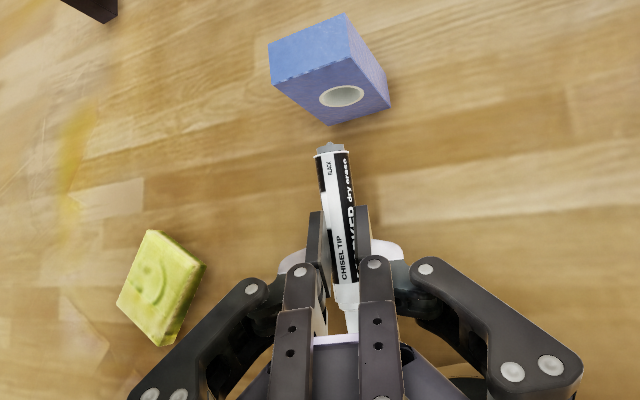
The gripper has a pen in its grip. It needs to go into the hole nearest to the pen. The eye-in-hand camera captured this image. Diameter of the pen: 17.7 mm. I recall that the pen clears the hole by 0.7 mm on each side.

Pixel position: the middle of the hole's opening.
[341, 96]
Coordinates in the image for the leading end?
[329, 141]
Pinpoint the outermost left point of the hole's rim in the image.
[322, 99]
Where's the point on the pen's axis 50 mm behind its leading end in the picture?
[343, 241]
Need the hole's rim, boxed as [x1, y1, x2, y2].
[322, 87, 360, 105]
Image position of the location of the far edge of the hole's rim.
[342, 105]
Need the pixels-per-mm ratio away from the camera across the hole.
0.9
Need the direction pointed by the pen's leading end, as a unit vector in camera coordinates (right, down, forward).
[-0.14, -0.99, 0.03]
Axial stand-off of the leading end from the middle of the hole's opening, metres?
0.021 m
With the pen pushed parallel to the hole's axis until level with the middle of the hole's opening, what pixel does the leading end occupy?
[324, 102]
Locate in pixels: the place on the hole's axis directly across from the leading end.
[347, 136]
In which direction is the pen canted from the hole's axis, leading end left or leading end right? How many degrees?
Left, 1°
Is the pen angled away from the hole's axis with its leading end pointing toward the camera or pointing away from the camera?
Toward
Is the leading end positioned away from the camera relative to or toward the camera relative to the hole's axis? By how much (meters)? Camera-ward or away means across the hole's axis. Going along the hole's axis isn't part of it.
Away, 0.004 m
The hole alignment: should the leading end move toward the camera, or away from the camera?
Toward
